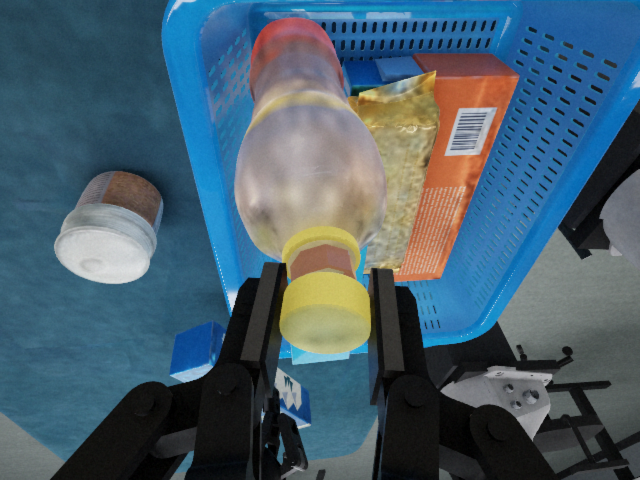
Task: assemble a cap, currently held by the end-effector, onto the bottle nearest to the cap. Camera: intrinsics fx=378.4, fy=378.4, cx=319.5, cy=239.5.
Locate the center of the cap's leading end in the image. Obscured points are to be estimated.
x=326, y=297
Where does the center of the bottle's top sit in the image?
x=325, y=287
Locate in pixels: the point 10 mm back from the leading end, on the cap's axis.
x=325, y=322
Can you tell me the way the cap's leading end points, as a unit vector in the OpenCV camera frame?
[0.05, -0.70, 0.71]
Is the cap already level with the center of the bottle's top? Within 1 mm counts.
no
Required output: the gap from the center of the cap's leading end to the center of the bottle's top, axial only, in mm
6.4 mm
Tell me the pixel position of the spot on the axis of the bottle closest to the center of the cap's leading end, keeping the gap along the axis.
x=327, y=301
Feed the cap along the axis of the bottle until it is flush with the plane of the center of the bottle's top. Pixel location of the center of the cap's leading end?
x=324, y=283
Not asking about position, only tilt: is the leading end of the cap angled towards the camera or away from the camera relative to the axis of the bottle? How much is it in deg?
away, 1°
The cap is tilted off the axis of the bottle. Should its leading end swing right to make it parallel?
no
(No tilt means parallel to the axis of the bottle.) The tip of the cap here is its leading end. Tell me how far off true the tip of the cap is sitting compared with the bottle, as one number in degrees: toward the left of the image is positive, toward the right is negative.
-8°
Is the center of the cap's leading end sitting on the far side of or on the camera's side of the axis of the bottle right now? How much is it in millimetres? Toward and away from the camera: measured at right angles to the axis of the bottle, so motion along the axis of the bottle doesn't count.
camera's side, 2.4 mm
